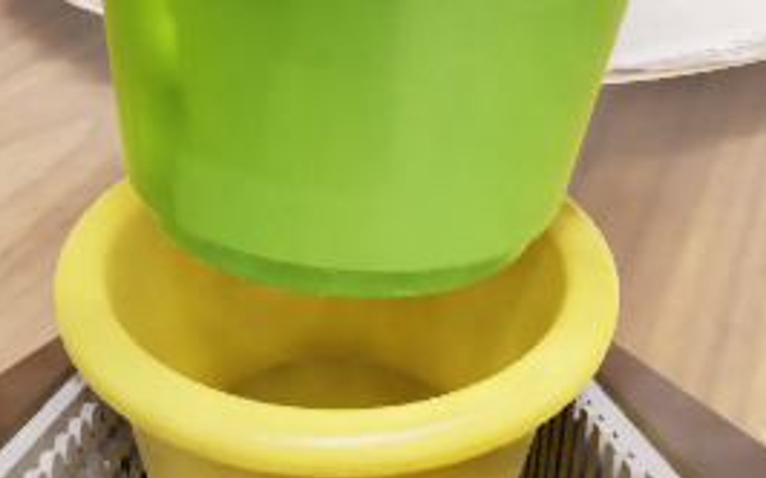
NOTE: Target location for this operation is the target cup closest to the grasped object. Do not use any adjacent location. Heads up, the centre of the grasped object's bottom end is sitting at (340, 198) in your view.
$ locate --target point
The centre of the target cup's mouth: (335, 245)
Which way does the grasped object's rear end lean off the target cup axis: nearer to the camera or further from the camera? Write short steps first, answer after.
If it were straight, the grasped object would be seen about 60° from end-on
It's seen about 65° from end-on
Its rear end leans 65 - 60 = 5° further from the camera, so its lower end points nearer to the camera
So: further
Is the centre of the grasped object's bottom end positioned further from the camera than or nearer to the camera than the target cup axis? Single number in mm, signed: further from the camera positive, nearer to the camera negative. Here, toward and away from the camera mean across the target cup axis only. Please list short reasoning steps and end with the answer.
Lower end at (340, 198), target cup at (335, 245)
Gap along the axis ≈ 4.7 mm
Pushed straight in, it lands at (339, 241)
Its miss has a component of 3.8 px further from the camera
Scale that way ≈ 5.74 px/mm
Offset = 3.8 / 5.74 = 0.7 mm
So: 0.7
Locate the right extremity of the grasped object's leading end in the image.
(530, 213)
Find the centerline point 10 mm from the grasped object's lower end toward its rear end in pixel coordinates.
(351, 89)
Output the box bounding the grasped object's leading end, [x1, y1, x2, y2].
[146, 125, 532, 299]
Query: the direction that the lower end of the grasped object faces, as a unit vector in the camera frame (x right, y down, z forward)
[-0.07, 0.74, 0.66]
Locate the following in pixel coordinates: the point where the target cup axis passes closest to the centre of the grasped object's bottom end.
(336, 202)
